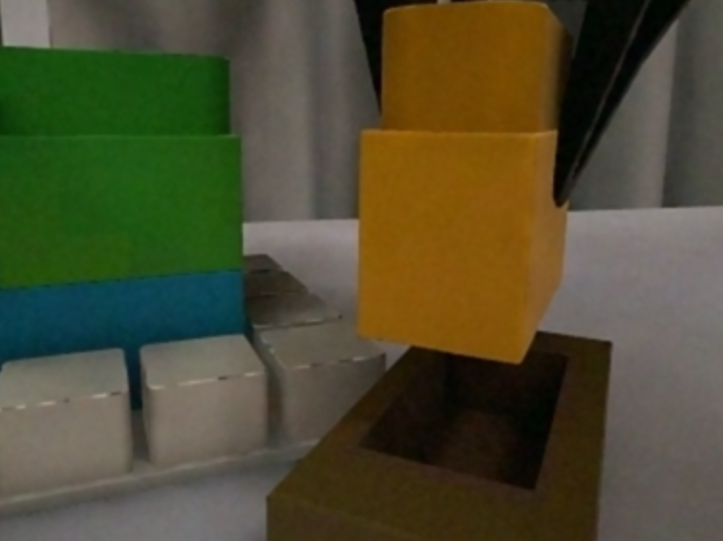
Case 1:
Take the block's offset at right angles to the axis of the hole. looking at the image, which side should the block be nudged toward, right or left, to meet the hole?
right

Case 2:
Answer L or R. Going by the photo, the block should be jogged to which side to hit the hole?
R

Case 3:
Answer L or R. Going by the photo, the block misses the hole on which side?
L

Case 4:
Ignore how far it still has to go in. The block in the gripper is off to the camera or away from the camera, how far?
Away from the camera, 4 mm.

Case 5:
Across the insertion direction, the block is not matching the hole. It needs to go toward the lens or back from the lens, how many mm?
Toward the lens, 4 mm.

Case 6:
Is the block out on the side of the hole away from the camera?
Yes
